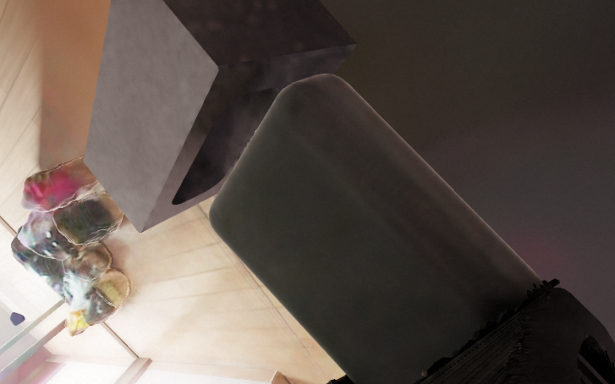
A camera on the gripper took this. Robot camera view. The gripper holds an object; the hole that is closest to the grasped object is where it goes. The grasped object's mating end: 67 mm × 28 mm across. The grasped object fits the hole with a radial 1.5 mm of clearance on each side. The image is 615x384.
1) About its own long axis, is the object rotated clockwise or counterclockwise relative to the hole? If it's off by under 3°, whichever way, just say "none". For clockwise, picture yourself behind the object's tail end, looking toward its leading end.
none

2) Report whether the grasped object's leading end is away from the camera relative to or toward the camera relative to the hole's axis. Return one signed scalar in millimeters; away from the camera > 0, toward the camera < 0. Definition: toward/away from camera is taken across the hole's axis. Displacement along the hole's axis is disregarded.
-31.0

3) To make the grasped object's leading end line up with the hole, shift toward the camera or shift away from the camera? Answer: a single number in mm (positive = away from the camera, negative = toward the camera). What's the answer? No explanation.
31.0

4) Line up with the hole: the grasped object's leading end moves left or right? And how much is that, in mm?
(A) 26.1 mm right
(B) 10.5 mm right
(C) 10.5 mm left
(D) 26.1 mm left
C

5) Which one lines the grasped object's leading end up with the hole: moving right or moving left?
Left

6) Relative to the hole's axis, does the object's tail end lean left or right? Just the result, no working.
Right

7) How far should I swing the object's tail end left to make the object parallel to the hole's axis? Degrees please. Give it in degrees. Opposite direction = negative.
4

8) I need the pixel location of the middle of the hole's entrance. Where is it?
(221, 152)

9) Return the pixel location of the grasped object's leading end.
(255, 147)

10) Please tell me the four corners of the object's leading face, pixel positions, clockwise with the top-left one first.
(279, 81), (320, 68), (240, 187), (203, 209)

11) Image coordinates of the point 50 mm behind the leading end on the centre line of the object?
(365, 263)

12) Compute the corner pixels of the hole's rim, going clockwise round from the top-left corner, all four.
(226, 99), (287, 83), (218, 185), (166, 210)

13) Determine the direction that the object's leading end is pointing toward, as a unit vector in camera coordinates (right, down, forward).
[-0.69, -0.73, 0.06]

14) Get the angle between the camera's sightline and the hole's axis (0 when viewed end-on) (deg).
72°

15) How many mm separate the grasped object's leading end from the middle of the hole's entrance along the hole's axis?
15.6 mm

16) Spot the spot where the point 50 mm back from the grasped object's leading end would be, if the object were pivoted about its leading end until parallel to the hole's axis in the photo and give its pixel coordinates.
(357, 270)

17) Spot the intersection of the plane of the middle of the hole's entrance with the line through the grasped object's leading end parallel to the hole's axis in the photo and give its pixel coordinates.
(224, 109)

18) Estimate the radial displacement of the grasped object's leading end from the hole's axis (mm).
32.7 mm
